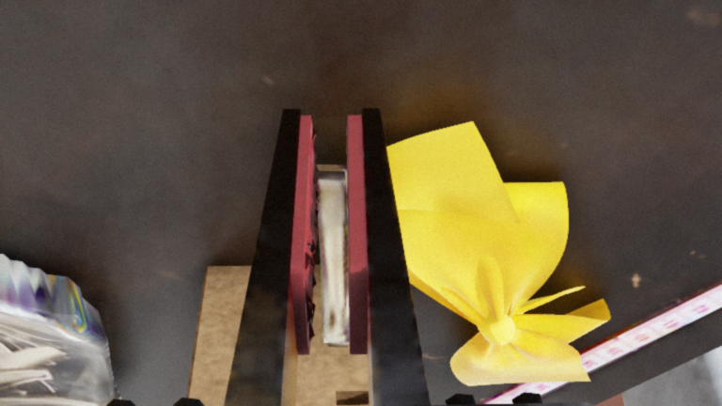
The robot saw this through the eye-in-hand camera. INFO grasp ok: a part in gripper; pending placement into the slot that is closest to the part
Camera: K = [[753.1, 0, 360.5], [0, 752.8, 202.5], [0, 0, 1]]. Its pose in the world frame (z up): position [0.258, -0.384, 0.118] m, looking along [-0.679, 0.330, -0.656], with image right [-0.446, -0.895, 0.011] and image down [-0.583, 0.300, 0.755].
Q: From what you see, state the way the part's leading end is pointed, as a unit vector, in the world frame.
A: [-0.83, 0.40, 0.38]
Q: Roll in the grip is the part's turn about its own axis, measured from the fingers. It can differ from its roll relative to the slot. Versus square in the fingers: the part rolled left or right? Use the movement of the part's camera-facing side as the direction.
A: left
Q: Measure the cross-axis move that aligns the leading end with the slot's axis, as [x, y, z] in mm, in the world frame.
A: [-1.6, -3.2, 10.0]
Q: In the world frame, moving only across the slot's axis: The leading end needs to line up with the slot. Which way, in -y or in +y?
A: -y
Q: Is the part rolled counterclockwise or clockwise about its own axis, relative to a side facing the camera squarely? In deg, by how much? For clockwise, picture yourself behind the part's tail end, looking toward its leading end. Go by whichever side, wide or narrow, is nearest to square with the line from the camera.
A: clockwise, 9°
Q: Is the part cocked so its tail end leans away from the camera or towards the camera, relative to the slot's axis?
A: away
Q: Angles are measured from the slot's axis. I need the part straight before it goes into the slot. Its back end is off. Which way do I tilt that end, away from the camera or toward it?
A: Toward the camera.
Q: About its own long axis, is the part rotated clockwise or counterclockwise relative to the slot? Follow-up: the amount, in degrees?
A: clockwise, 6°
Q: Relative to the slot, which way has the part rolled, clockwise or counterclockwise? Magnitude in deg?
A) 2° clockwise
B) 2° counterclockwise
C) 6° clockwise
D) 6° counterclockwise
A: C
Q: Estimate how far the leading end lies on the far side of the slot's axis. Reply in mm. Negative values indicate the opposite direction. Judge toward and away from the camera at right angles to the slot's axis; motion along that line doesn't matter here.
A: 10
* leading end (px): (337, 346)
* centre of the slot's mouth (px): (353, 398)
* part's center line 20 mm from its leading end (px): (335, 273)
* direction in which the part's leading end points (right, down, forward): [0.01, 0.89, 0.45]
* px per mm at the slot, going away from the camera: 4.0
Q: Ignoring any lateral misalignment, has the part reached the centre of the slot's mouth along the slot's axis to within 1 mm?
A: no
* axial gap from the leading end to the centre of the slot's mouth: 6 mm
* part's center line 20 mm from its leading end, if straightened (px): (335, 298)
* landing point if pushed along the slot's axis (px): (338, 359)
